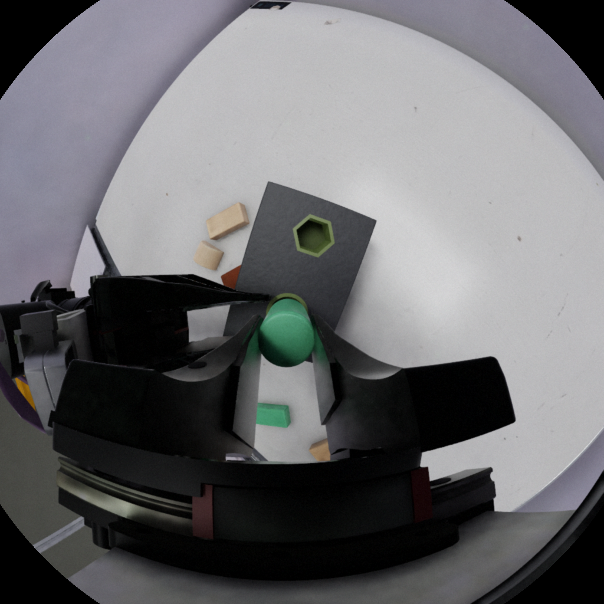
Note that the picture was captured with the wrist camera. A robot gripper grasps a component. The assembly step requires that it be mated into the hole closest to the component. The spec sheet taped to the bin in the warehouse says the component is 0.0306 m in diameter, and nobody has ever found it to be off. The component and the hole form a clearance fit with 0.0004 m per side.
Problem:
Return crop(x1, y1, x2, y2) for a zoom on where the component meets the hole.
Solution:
crop(220, 260, 370, 410)
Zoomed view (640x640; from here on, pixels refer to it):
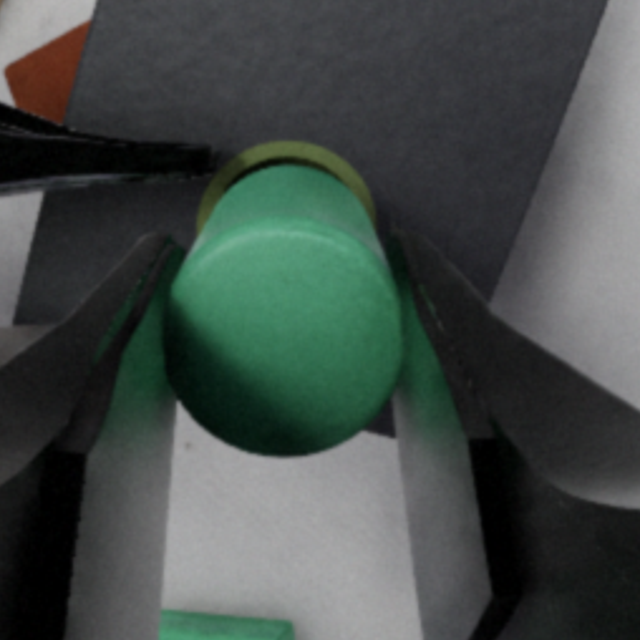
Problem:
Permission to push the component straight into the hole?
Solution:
Not yet. Tilt the component's rear end 10° to the far side, pivoting on its leading end. Move the component 8.0 mm to the far side. Then guide it straight in.
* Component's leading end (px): [289, 250]
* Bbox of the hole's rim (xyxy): [212, 156, 360, 298]
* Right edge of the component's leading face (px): [375, 250]
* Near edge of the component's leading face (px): [289, 164]
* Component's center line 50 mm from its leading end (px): [285, 319]
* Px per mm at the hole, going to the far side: 4.5
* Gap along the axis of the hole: 33.7 mm
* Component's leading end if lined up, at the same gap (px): [286, 292]
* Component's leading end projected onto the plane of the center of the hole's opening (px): [288, 192]
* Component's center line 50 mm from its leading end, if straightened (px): [290, 383]
